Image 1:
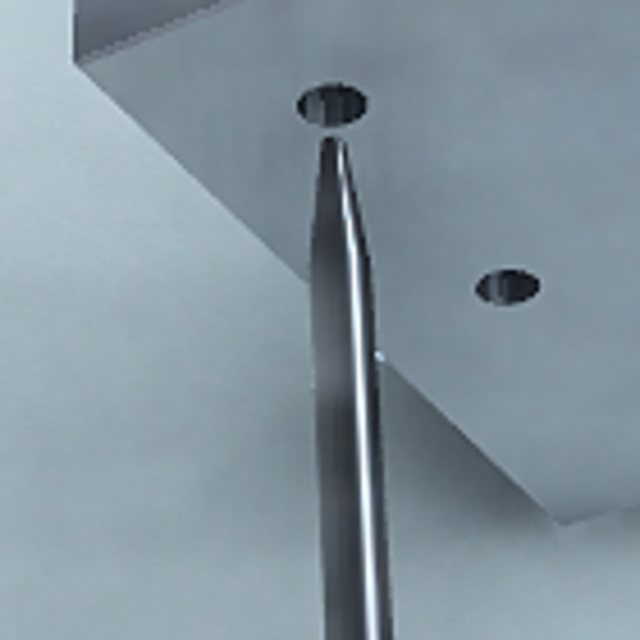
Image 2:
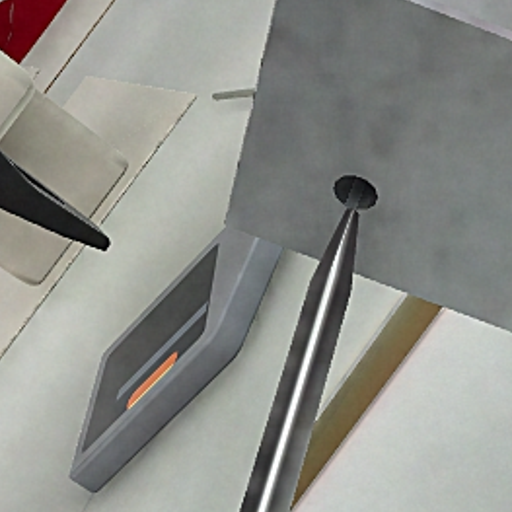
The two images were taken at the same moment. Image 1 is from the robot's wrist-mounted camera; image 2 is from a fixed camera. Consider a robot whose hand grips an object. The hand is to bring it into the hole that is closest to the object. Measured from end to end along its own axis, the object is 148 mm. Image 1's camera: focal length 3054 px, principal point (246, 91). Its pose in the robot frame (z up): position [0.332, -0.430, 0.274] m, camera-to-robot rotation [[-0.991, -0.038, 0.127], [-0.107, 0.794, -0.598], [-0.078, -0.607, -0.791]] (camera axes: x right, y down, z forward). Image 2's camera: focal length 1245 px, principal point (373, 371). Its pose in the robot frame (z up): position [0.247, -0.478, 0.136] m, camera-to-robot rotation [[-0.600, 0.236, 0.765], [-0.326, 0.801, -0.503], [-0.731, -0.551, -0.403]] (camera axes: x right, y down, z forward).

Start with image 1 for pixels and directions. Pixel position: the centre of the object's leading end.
(332, 142)

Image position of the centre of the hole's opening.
(332, 105)

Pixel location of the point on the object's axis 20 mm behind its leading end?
(345, 376)

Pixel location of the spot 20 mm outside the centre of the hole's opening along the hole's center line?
(341, 327)

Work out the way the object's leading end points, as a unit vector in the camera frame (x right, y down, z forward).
[-0.03, -0.83, 0.56]

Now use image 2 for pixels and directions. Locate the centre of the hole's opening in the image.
(355, 192)

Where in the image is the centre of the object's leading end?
(351, 214)

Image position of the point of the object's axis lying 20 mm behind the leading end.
(312, 349)

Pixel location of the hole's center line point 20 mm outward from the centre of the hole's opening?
(307, 319)

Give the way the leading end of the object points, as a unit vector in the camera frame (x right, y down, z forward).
[0.20, -0.79, 0.57]

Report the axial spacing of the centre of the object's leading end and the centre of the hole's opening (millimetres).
3

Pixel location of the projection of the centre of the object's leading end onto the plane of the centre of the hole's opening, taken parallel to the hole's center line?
(358, 196)

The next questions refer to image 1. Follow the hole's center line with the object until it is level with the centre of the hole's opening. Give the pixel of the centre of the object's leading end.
(331, 110)

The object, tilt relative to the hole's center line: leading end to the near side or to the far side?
Near side

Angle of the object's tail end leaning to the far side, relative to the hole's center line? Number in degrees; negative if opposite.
3
